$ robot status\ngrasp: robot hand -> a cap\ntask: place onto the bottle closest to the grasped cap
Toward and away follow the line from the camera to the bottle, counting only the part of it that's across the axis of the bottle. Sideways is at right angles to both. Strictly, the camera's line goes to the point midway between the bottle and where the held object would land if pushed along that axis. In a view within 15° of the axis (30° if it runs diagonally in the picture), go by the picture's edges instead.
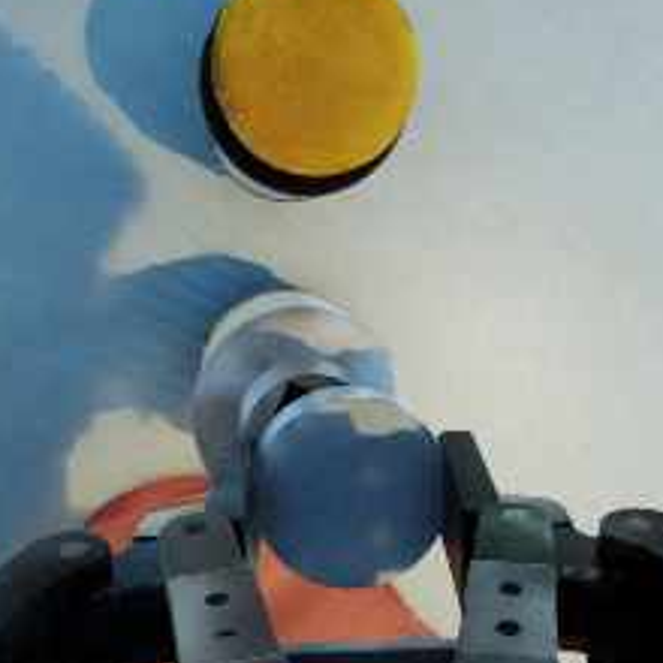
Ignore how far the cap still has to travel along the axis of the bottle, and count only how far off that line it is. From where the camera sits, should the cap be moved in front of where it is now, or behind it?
in front
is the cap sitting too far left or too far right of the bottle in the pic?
too far right
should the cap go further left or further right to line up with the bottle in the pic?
further left
